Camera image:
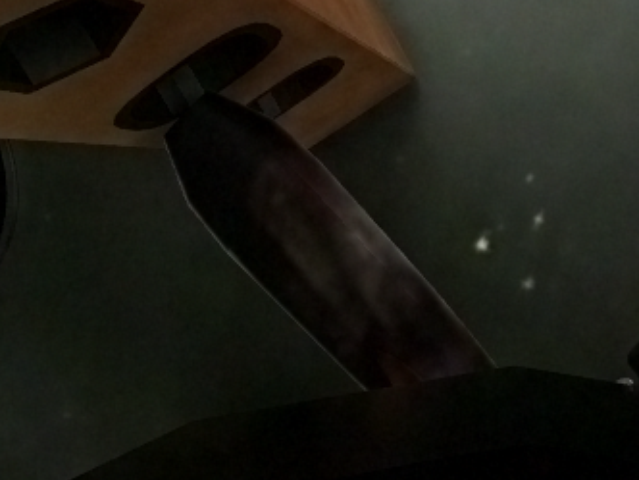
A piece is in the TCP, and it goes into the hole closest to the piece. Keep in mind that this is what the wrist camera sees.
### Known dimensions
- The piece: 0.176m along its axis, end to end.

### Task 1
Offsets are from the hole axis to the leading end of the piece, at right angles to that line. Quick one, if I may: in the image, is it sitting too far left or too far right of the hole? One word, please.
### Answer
left
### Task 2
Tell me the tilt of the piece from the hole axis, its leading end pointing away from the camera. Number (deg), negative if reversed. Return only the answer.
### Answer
-8
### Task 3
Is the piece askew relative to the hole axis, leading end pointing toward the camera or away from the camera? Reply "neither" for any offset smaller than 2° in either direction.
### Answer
toward
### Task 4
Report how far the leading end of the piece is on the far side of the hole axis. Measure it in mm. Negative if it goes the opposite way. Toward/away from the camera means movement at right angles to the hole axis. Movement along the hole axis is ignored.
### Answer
4.6
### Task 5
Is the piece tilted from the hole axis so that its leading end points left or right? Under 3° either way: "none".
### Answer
left
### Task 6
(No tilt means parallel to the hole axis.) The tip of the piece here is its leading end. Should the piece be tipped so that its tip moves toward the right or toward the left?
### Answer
Its tip should move toward the right.
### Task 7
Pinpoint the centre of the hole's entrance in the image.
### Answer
(199, 79)
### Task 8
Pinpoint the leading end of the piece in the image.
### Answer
(187, 112)
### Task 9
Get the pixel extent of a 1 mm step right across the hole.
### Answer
6.5
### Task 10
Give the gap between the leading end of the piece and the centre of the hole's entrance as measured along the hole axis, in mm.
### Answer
2.0 mm
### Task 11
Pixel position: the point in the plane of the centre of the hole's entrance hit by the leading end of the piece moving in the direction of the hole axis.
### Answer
(180, 101)
